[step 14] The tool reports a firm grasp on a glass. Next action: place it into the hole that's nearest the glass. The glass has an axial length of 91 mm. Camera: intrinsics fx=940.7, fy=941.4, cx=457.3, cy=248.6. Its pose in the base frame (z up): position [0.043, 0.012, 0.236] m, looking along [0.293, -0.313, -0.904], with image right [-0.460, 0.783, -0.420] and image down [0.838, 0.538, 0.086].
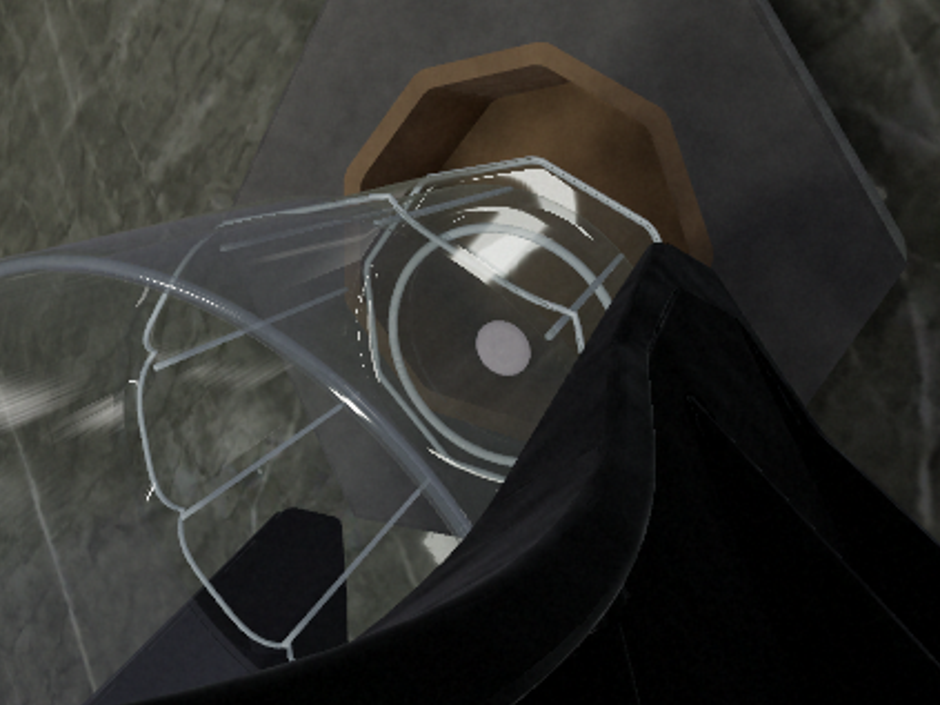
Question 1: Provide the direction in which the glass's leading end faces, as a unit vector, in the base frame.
[-0.18, -0.08, -0.98]
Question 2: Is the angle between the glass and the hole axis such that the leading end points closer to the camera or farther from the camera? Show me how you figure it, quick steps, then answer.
Leading end at (520, 331)
50 mm back along its center line: (376, 467)
If it were straight, that would be at (380, 396)
The difference has a component of 30.0 px farther from the camera
At about 6.52 px/mm, that's 30.0 / 6.52 = 4.6 mm
Its back end leans asin(4.6 / 50) = 5° that way, so its leading end points closer to the camera
=> Closer
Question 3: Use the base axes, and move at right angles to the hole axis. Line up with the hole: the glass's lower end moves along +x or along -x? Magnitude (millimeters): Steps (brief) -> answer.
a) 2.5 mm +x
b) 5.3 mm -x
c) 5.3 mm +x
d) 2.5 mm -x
Move down in the image ≈ -16.2 mm, along [0.63, 0.77, 0.00]
Move farther from the camera ≈ 6.4 mm, along [0.77, -0.63, 0.00]
x: -16.2 × 0.63 + 6.4 × 0.77 = -5.3 mm
=> b
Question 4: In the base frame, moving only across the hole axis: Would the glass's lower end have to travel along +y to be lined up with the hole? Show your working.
Move down in the image ≈ -16.2 mm, along [0.63, 0.77, 0.00]
Move farther from the camera ≈ 6.4 mm, along [0.77, -0.63, 0.00]
y: -16.2 × 0.77 + 6.4 × -0.63 = -16.5 mm
=> No
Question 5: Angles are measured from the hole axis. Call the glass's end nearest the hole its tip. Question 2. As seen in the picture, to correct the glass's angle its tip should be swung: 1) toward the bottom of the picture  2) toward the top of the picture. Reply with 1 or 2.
1
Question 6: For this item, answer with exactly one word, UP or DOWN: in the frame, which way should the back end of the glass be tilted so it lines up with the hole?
UP
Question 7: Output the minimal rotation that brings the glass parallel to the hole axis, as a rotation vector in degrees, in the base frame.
[5, -11, 0]
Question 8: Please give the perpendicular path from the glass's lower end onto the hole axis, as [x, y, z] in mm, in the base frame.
[-5.3, -16.6, 0.0]
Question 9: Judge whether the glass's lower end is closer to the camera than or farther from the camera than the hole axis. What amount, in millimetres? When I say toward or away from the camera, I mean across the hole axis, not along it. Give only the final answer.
Closer, 6.4 mm
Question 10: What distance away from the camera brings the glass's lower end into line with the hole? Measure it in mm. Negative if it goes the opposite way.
6.4
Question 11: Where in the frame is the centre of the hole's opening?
(507, 245)
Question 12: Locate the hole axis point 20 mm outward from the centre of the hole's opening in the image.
(467, 254)
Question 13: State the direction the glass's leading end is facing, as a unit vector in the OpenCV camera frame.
[0.43, -0.28, 0.86]
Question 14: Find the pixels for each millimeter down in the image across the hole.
4.9
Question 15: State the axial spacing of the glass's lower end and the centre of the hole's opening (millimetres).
22.9 mm
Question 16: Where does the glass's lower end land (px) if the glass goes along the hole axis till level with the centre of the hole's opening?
(561, 312)
